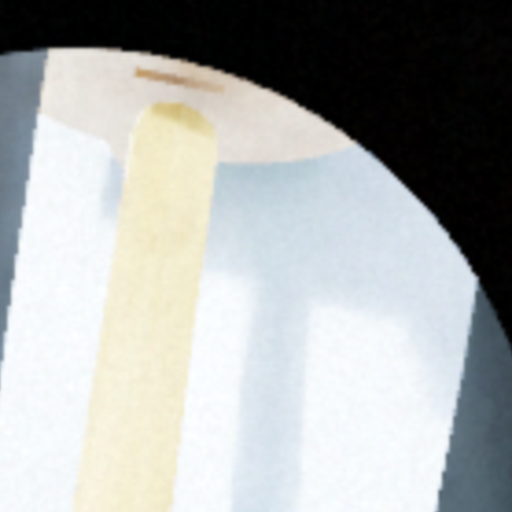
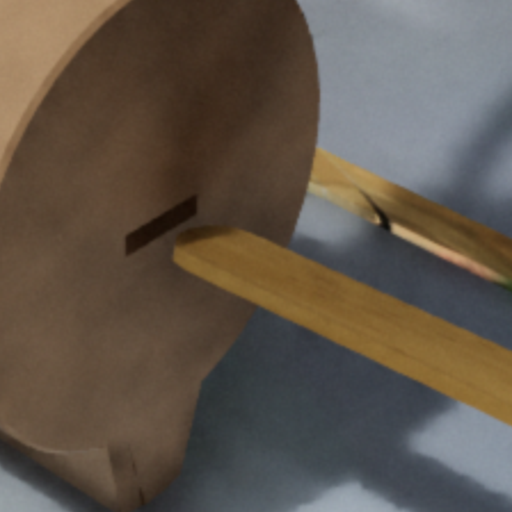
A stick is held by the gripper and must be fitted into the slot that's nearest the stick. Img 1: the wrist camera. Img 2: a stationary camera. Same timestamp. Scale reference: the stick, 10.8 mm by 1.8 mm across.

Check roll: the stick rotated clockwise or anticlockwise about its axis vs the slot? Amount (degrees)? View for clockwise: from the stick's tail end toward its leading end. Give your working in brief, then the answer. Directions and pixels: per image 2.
Across its leading end, its midline runs from x=185, y=244 to x=188, y=228
Matched to the slot, that would run from x=186, y=243 to x=186, y=229
So it's rolled about 13° clockwise
So: 13° clockwise

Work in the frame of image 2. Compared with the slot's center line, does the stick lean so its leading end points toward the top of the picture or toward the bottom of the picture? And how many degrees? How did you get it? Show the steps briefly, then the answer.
Leading end at x=186, y=236
30 mm back along its center line: x=418, y=343
If it were straight, that would be at x=413, y=355
The difference has a component of 12.1 px toward the top of the picture
At about 10.24 px/mm, that's 12.1 / 10.24 = 1.2 mm
Its tail end leans asin(1.2 / 30) = 2° that way, so its leading end points toward the bottom of the picture
So: 2° down
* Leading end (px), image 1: x=179, y=105
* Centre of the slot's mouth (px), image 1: x=180, y=81
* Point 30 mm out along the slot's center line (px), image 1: x=141, y=313
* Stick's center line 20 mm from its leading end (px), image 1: x=158, y=258
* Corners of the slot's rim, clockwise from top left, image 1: x=135, y=67, x=227, y=85, x=223, y=94, x=133, y=76
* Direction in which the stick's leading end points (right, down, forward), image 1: [0.12, -0.95, 0.27]
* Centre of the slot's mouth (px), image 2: x=161, y=224
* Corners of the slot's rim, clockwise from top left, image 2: x=125, y=236, x=197, y=192, x=196, y=214, x=125, y=257
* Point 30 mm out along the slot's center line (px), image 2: x=384, y=341
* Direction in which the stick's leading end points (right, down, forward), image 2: [-0.77, -0.46, 0.45]
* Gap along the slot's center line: 3.3 mm
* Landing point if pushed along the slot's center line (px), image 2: x=164, y=224
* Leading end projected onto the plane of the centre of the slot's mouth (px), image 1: x=183, y=82
